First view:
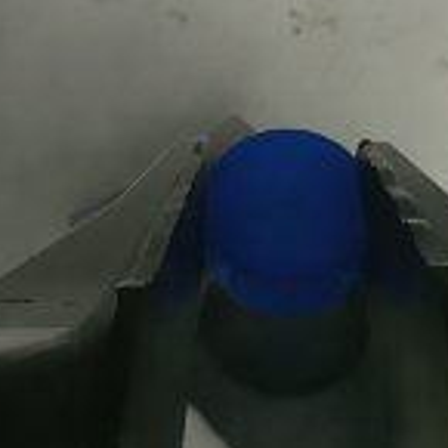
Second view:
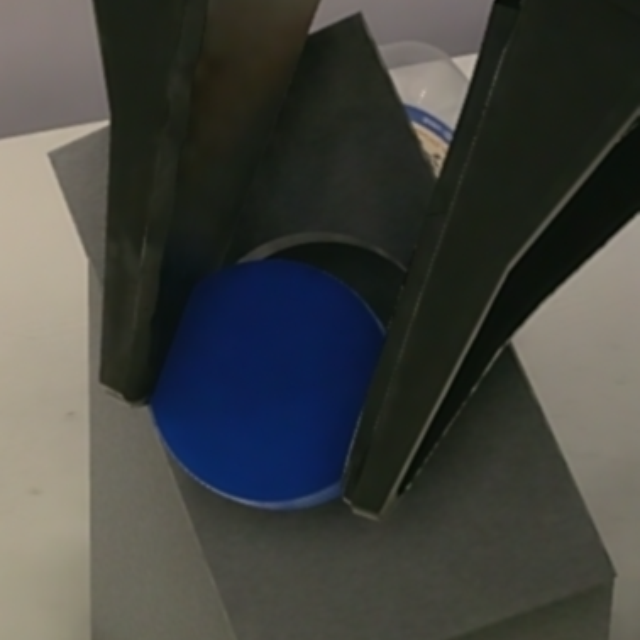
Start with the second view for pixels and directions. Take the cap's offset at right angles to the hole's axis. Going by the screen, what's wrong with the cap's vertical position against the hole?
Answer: It's low
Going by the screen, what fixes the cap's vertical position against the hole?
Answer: Bring it higher
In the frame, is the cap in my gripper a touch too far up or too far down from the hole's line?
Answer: down
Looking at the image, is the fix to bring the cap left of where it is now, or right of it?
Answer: The fix is to bring it right.
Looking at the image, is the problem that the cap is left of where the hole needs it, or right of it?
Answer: It's left of it.
